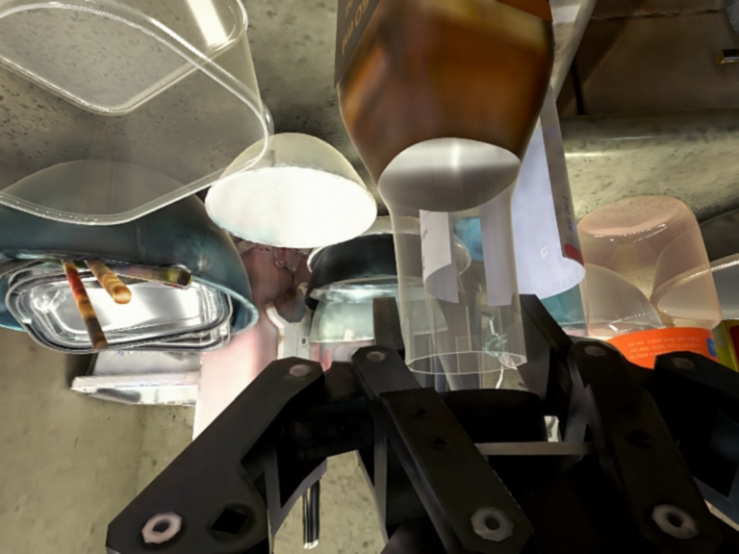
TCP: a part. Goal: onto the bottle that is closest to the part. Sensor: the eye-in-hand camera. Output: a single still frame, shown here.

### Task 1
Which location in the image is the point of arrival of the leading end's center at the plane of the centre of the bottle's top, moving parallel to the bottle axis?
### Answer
(464, 366)
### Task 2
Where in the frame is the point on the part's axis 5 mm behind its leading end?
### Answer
(469, 421)
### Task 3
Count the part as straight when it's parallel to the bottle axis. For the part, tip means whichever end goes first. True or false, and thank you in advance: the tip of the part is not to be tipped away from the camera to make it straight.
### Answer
True
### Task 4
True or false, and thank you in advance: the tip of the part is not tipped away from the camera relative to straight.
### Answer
False
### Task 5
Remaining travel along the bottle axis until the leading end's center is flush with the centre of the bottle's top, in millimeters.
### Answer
10.8 mm
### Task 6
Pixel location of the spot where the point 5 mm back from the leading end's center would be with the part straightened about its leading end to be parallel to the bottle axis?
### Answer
(468, 421)
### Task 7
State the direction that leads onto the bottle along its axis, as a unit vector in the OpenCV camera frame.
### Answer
[-0.02, -0.94, 0.34]
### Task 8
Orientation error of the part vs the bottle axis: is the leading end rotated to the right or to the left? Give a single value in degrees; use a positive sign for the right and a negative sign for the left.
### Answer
-1
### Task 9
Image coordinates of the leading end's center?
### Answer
(467, 403)
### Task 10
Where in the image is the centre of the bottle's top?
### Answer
(463, 363)
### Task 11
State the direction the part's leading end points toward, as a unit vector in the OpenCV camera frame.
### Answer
[-0.03, -0.91, 0.41]
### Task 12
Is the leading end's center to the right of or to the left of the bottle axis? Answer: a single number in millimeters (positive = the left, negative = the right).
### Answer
0.0
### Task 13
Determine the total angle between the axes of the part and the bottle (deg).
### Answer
4°
